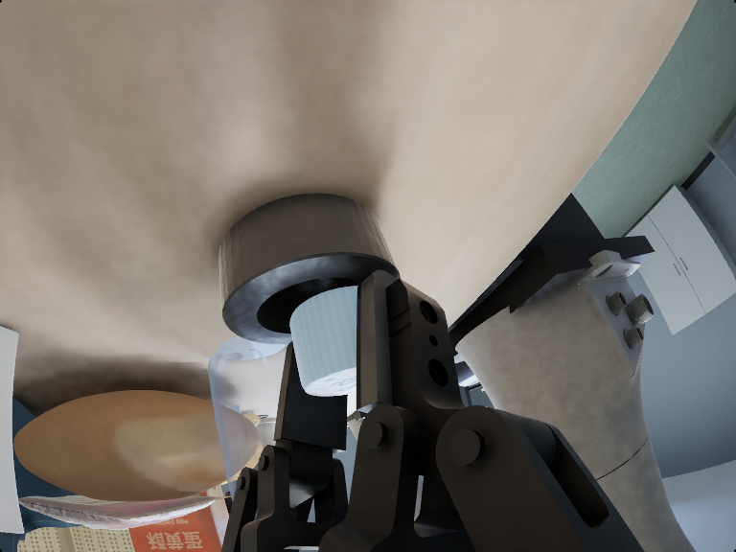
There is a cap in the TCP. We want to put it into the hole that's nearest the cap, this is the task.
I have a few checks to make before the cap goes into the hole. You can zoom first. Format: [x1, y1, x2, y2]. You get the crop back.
[240, 200, 490, 450]
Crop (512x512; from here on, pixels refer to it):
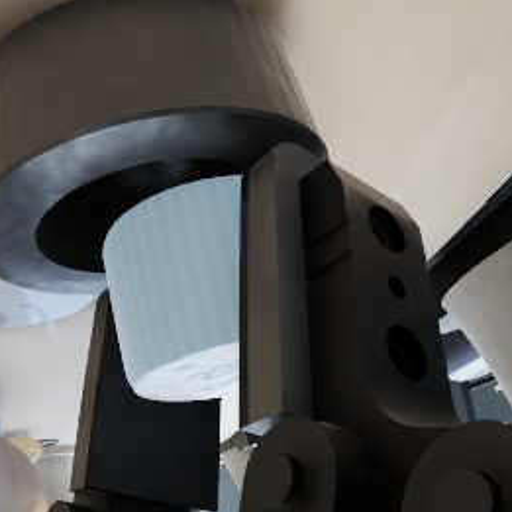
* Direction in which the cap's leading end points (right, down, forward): [-0.23, -0.82, 0.52]

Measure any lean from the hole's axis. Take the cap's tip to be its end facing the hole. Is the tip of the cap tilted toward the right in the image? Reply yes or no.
yes
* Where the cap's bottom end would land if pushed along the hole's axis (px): [206, 215]
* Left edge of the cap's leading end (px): [104, 255]
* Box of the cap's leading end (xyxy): [102, 172, 317, 278]

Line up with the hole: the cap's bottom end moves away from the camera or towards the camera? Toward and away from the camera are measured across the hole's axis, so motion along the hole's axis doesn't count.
Towards

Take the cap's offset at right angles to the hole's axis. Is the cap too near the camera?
No
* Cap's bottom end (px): [211, 232]

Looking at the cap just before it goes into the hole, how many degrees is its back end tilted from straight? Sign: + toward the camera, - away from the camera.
+3°

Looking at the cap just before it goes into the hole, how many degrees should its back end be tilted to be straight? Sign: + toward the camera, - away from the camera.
-3°
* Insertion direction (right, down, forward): [-0.29, -0.83, 0.47]
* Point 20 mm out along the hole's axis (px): [185, 348]
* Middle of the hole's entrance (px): [153, 223]
